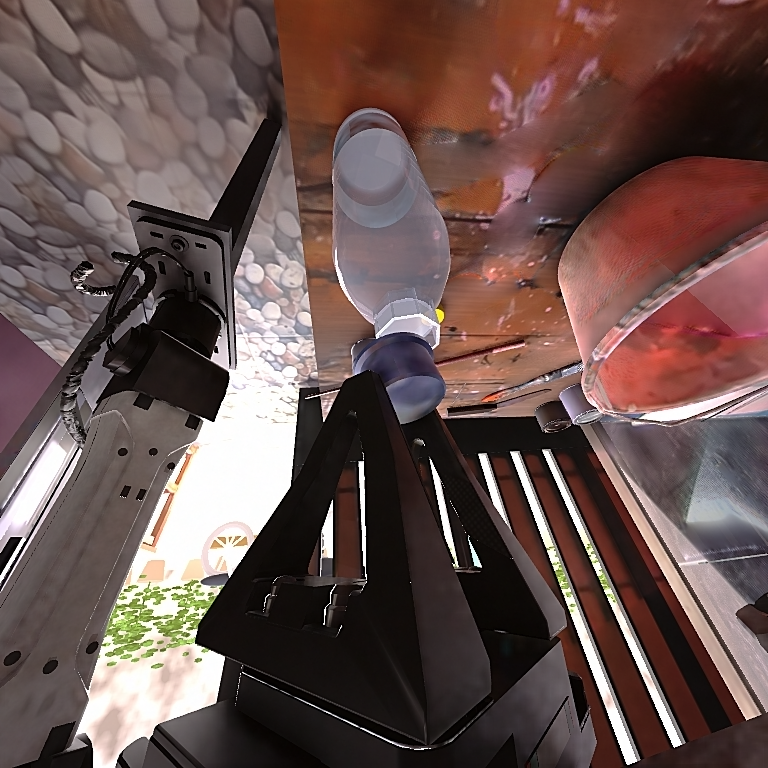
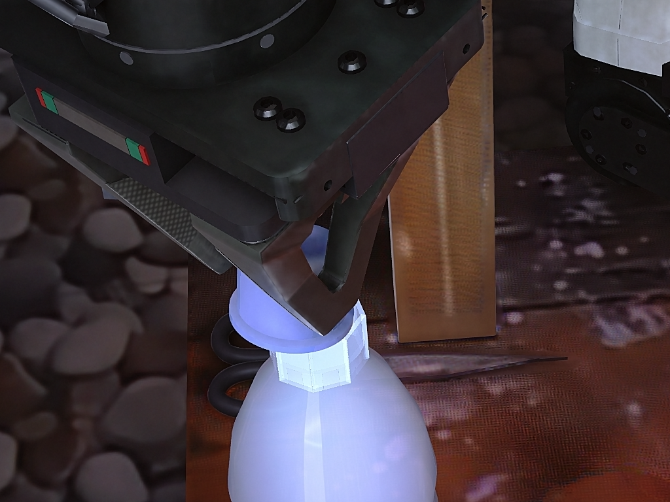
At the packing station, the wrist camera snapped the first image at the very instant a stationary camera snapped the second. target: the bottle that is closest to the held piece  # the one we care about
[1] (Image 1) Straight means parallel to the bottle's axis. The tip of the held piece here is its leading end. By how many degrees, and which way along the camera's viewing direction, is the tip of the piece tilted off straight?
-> 2° away from the camera
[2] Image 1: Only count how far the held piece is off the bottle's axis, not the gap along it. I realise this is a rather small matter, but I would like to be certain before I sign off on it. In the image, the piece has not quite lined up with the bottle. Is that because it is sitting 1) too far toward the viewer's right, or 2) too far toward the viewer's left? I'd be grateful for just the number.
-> 2
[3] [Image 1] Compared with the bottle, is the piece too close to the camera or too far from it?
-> Too far
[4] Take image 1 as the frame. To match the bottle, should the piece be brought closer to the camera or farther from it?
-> Closer
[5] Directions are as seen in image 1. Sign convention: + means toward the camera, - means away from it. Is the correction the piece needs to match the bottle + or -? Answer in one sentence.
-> The correction is +.
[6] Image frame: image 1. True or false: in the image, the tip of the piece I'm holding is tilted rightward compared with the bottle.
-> False
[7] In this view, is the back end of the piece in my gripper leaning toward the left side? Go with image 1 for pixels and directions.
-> No
